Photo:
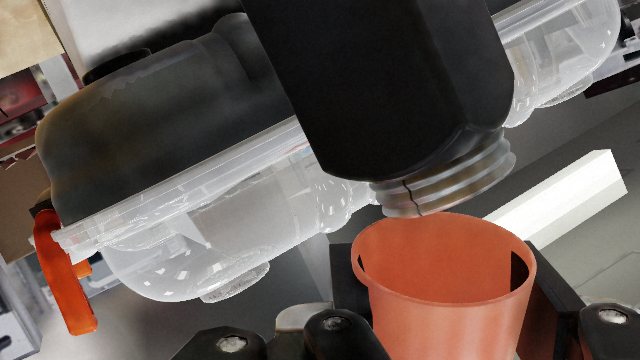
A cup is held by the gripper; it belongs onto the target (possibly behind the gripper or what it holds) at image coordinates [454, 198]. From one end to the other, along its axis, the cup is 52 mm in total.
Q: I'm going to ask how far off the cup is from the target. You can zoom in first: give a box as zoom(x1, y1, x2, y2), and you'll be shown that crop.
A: zoom(280, 30, 610, 360)
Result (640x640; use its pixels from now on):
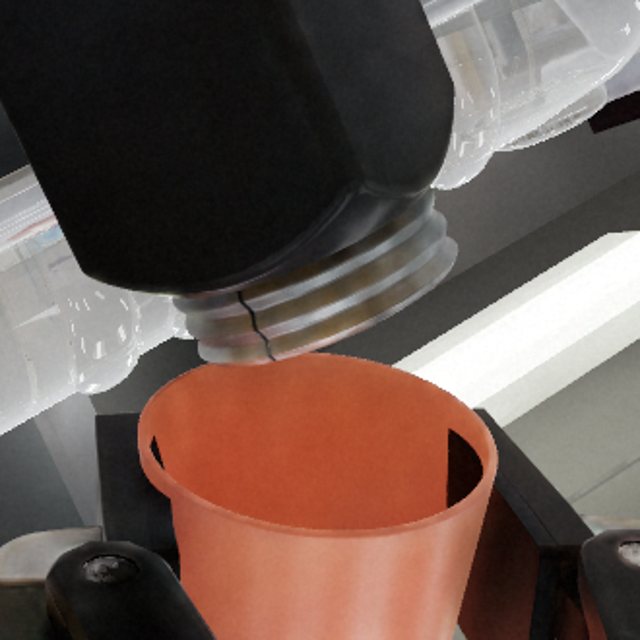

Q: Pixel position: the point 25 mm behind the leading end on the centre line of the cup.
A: (303, 607)

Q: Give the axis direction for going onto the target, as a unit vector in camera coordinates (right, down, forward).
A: [-0.42, -0.90, -0.14]

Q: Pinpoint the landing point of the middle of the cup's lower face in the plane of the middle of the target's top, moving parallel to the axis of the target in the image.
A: (279, 351)

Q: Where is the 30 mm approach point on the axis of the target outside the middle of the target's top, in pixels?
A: (442, 558)

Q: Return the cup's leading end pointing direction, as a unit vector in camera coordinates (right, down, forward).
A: [-0.02, -0.91, -0.40]

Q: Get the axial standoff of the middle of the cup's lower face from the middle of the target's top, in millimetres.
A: 9.9 mm

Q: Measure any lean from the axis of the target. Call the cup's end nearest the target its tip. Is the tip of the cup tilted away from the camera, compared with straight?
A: No

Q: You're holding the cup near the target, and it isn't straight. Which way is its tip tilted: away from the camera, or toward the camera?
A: toward

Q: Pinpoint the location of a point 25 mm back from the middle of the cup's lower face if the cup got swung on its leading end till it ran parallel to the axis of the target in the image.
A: (400, 616)

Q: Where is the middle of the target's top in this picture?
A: (338, 326)
